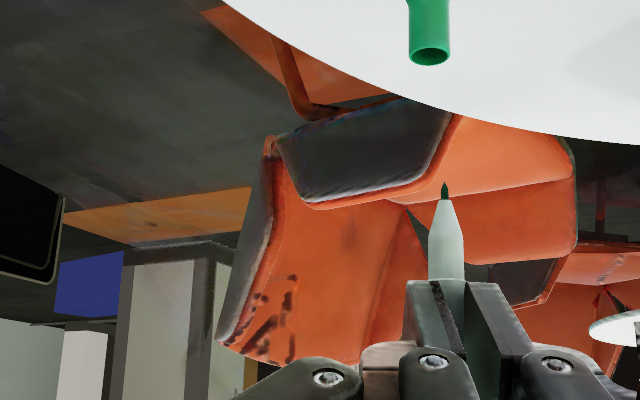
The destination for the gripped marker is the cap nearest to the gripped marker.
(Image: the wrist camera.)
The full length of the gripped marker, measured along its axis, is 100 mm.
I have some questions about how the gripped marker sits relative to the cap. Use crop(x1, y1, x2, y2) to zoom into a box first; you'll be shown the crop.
crop(250, 10, 630, 390)
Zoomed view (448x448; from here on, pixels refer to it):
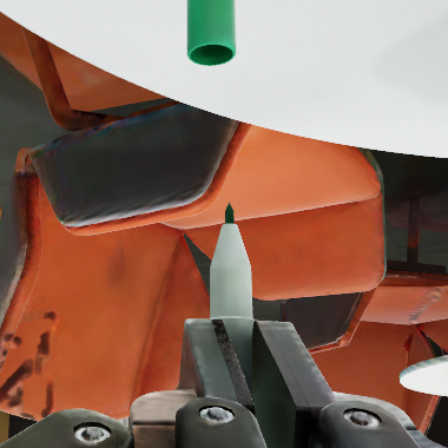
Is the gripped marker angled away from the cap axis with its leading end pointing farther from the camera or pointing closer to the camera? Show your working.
If it were straight, the gripped marker would be seen about 71° from end-on
It's seen about 75° from end-on
Its back end leans 75 - 71 = 4° farther from the camera, so its leading end points closer to the camera
=> closer
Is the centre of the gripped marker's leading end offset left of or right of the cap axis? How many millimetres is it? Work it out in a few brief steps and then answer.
Leading end at (229, 201), cap at (211, 55)
Gap along the axis ≈ 33.9 mm
Pushed straight in, it lands at (226, 55)
Its miss has a component of 15.0 px right
Scale that way ≈ 4.61 px/mm
Offset = 15.0 / 4.61 = 3.3 mm
=> 3.3 mm right
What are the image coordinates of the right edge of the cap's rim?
(233, 54)
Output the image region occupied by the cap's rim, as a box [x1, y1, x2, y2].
[190, 44, 233, 65]
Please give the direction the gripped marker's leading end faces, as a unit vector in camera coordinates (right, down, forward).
[0.02, -0.97, 0.24]
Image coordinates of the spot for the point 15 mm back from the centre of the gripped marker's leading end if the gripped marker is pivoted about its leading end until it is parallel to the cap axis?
(230, 271)
